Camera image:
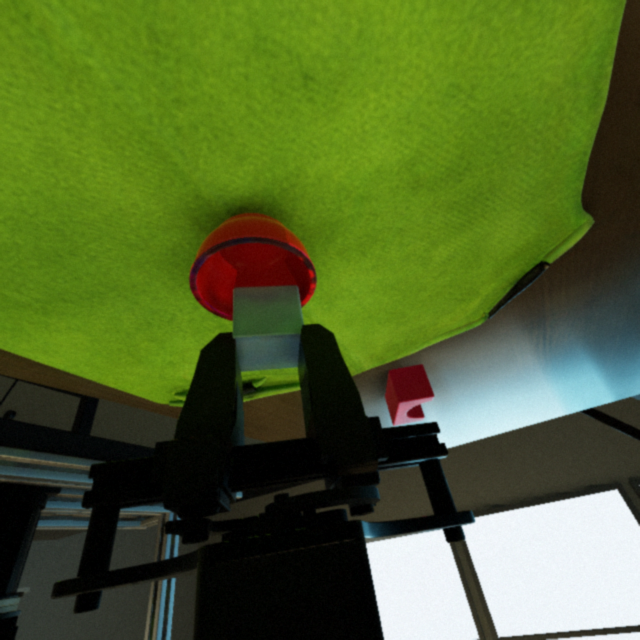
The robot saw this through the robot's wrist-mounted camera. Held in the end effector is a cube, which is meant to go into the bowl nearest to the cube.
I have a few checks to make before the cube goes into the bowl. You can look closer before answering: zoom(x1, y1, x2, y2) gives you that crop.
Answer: zoom(100, 170, 360, 430)
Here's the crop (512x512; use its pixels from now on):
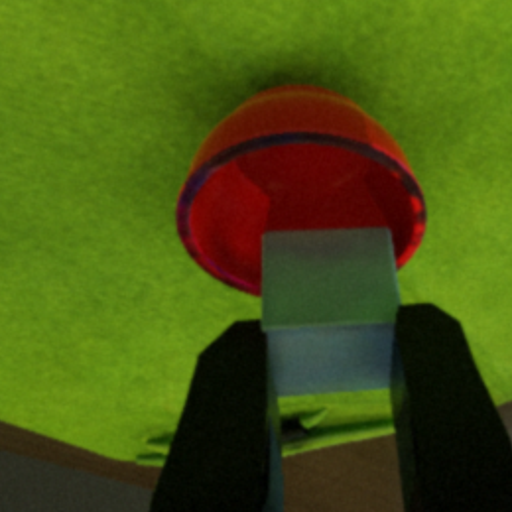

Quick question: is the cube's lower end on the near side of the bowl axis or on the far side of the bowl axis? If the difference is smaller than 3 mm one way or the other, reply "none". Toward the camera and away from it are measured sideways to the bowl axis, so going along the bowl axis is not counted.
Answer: Far side

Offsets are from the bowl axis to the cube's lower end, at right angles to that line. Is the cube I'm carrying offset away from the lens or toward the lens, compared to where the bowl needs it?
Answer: It's offset away from the lens.

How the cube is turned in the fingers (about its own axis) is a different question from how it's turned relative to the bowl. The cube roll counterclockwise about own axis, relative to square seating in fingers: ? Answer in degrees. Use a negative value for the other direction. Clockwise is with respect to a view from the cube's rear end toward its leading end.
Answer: -1

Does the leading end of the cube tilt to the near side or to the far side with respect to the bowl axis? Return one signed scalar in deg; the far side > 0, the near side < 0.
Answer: 2

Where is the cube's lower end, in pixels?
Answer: (328, 266)

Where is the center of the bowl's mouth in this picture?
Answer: (306, 230)

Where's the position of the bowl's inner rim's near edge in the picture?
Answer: (299, 144)

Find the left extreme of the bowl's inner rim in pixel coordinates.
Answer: (191, 235)

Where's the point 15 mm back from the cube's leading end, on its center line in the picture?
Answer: (332, 325)

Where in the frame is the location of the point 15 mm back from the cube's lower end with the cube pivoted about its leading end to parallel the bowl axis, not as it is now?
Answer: (332, 326)

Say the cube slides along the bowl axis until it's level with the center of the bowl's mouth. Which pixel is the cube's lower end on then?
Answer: (328, 262)
